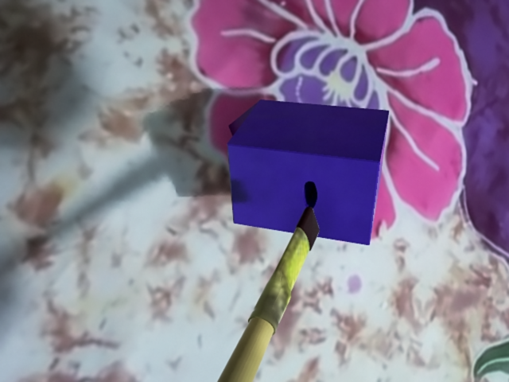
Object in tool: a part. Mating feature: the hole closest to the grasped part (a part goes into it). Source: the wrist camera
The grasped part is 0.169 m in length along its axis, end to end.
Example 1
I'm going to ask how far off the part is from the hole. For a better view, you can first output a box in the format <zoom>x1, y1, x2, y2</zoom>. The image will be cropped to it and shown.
<zoom>230, 160, 410, 340</zoom>
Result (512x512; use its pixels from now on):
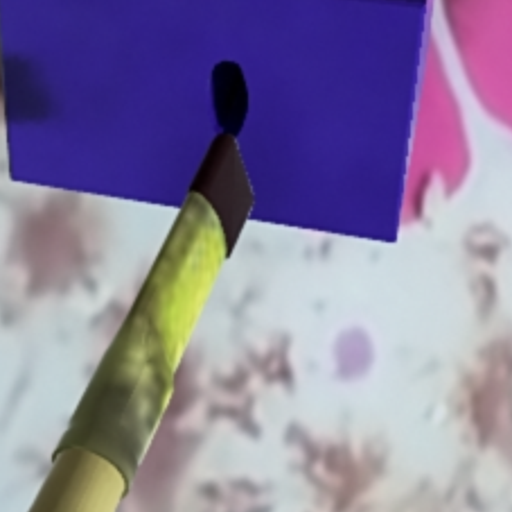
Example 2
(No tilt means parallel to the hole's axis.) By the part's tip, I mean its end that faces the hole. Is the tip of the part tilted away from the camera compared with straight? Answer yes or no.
no
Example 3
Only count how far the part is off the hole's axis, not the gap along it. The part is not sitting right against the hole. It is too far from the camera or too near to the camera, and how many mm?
Too near to the camera, by 4.3 mm.
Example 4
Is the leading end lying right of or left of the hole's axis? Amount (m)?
right, 0.0035 m
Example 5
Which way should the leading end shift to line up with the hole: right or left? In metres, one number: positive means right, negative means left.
-0.0035
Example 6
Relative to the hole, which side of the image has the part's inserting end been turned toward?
Right
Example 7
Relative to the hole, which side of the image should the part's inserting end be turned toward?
Left
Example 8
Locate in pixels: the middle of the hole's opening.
[226, 99]
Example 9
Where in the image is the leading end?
[236, 165]
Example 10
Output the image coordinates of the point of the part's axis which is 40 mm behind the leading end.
[94, 463]
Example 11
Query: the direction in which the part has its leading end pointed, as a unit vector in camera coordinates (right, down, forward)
[0.39, -0.60, 0.70]
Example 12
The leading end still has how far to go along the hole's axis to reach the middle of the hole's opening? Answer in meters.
0.0168 m
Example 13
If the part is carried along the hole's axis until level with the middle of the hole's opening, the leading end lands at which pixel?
[265, 81]
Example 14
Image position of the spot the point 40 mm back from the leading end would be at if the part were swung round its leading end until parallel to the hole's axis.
[139, 445]
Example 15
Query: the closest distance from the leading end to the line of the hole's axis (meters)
0.0055 m
